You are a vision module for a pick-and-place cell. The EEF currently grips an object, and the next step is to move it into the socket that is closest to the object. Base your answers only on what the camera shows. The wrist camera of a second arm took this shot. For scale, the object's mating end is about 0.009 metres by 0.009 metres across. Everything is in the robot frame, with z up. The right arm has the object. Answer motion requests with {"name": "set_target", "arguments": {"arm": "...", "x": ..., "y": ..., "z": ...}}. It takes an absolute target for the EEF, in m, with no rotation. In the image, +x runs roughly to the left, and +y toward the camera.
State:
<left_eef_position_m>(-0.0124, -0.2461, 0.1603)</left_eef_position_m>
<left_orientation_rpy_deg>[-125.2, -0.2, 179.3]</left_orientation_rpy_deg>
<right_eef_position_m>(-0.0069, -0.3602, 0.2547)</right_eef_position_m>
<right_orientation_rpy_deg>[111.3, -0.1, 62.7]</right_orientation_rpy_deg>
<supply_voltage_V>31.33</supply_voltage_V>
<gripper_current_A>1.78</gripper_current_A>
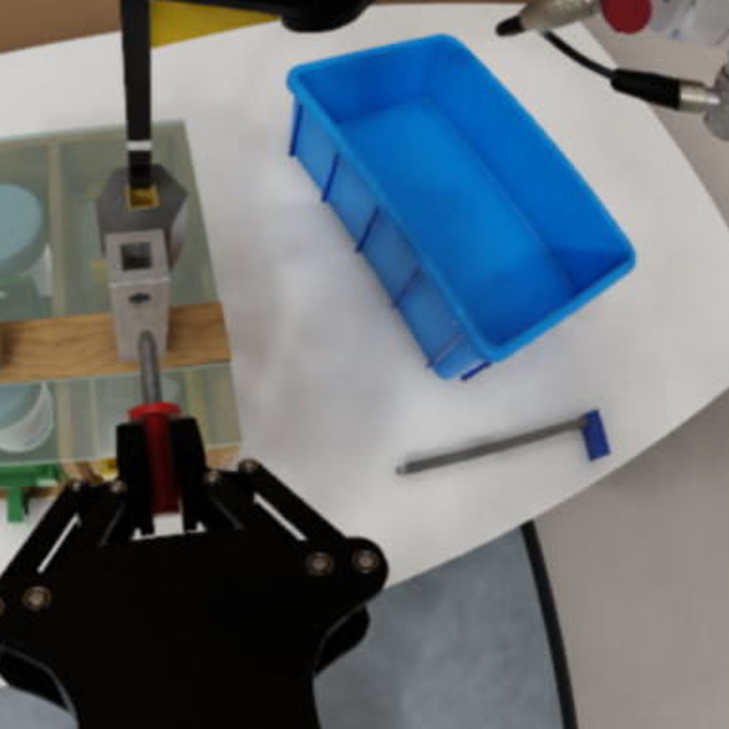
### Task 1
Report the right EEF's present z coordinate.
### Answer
0.2547 m
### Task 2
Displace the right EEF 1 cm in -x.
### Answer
{"name": "set_target", "arguments": {"arm": "right", "x": -0.0169, "y": -0.3602, "z": 0.2547}}
